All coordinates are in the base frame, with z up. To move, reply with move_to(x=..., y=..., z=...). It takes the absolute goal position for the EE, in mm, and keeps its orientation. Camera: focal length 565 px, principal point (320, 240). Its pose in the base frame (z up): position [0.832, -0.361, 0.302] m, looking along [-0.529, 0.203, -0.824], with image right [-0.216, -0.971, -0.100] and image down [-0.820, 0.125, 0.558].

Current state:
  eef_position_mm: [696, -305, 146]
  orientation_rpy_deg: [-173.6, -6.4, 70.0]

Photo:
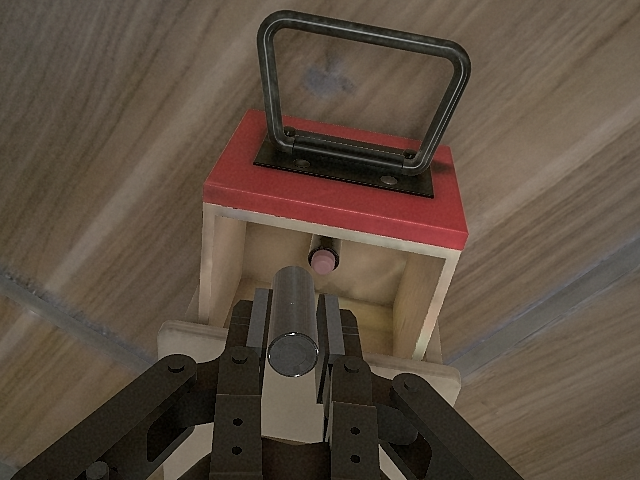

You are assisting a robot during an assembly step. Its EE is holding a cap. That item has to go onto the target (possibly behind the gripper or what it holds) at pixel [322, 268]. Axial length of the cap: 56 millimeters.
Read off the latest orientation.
[-173.6, -6.4, 70.0]
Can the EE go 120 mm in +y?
move_to(x=696, y=-185, z=146)
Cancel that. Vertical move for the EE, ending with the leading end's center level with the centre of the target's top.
move_to(x=696, y=-305, z=118)
